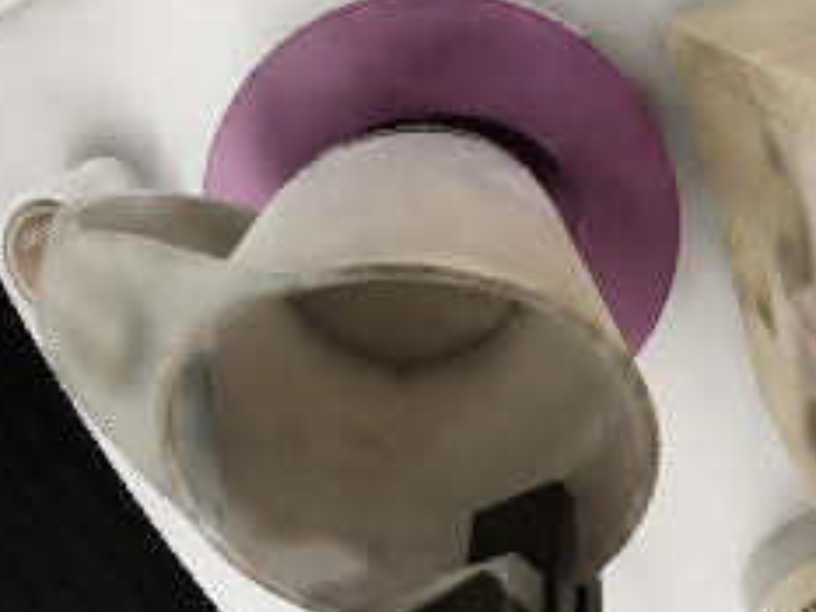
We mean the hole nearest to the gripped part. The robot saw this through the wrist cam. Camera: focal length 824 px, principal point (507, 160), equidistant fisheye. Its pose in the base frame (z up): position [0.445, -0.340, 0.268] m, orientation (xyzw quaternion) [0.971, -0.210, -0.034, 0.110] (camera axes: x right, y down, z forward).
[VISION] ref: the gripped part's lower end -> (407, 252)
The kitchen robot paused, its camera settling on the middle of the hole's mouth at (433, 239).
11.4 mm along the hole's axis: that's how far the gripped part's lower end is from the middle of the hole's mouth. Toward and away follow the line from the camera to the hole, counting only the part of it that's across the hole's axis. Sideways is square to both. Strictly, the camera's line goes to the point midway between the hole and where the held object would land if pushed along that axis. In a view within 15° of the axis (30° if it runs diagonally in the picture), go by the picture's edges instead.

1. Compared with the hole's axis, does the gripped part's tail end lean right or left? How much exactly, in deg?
8 deg right
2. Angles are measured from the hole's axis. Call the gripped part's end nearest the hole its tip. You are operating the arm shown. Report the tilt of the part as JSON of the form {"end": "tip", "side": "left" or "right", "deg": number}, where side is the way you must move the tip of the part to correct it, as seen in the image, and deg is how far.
{"end": "tip", "side": "right", "deg": 8}
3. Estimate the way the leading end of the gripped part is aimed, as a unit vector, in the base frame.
[-0.12, 0.07, -0.99]
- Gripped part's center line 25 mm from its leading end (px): (407, 286)
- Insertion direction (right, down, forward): [0.02, -0.23, 0.97]
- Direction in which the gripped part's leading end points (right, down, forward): [-0.12, -0.24, 0.96]
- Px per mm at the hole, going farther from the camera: 3.2
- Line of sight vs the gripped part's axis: 20 deg
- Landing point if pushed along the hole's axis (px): (412, 239)
